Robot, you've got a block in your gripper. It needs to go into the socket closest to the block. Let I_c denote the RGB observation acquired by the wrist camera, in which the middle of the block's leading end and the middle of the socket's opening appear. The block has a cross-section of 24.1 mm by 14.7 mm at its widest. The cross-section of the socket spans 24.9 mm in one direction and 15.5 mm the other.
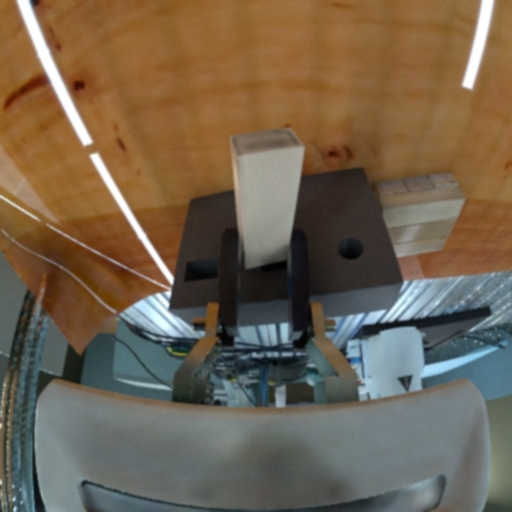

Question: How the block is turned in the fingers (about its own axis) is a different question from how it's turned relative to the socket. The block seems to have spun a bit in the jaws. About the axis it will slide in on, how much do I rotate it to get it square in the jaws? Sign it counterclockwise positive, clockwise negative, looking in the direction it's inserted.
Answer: -14°
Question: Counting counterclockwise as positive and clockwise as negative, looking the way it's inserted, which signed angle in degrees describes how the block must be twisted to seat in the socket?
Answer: -16°
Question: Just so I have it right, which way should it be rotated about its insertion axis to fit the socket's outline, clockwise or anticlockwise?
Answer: Clockwise
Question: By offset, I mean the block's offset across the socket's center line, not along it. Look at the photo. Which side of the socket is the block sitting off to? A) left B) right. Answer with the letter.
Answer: A
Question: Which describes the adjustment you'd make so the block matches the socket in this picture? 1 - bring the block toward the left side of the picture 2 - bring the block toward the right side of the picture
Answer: 2
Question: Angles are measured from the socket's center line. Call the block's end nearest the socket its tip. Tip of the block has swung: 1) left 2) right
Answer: 1
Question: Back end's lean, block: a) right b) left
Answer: a
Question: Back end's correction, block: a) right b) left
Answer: b
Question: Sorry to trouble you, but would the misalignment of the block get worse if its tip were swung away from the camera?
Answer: Yes
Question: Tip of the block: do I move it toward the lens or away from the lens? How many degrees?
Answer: Toward the lens, 6°
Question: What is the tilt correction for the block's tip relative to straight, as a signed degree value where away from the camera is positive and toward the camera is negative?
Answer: -6°
